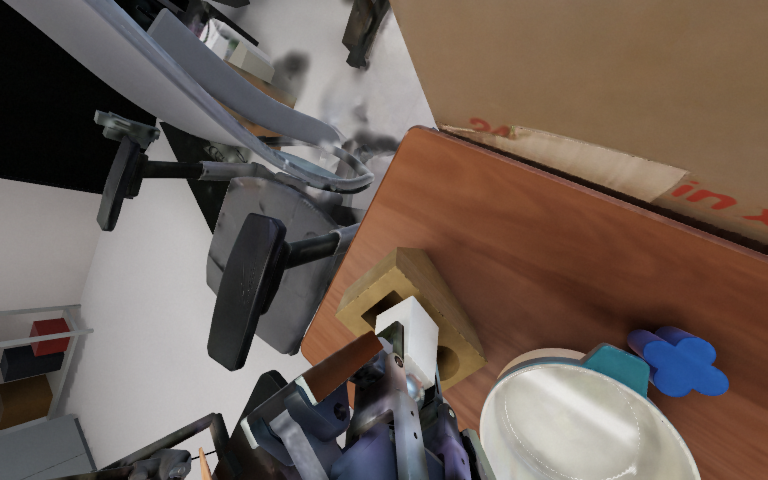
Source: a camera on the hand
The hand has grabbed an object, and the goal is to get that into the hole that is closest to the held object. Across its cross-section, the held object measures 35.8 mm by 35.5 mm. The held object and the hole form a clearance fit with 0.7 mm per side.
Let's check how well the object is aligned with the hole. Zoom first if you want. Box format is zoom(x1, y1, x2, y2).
zoom(320, 250, 480, 410)
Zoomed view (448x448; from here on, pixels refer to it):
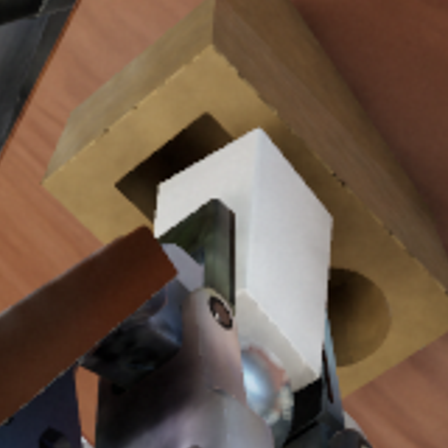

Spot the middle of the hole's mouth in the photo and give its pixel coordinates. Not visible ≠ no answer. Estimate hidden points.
(202, 191)

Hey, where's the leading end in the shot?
(245, 200)

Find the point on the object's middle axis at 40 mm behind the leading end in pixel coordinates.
(236, 303)

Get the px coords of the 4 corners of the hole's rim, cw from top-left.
(112, 184), (207, 110), (292, 197), (197, 267)

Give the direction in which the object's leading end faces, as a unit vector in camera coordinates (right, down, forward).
[0.13, -0.34, 0.93]

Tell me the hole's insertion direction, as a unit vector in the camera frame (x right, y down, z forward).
[0.07, -0.29, 0.95]

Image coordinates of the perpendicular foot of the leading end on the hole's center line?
(201, 202)

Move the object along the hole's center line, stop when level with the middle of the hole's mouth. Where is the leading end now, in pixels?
(244, 189)

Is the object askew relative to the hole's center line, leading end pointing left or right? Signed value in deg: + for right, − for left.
3

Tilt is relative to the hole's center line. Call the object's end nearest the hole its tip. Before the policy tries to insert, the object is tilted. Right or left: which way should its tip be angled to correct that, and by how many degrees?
Left, 3 degrees

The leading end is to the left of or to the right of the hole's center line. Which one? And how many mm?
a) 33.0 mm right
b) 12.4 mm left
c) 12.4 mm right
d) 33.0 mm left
c

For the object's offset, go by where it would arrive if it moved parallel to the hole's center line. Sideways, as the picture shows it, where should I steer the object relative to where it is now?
Further left

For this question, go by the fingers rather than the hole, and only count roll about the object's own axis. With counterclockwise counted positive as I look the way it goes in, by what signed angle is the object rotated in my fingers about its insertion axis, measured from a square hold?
-5°

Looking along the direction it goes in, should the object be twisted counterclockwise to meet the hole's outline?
Yes.

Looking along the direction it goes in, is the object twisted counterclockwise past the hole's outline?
No.

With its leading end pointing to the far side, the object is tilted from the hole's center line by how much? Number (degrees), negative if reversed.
-3

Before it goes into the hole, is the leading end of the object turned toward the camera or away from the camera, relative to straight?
toward
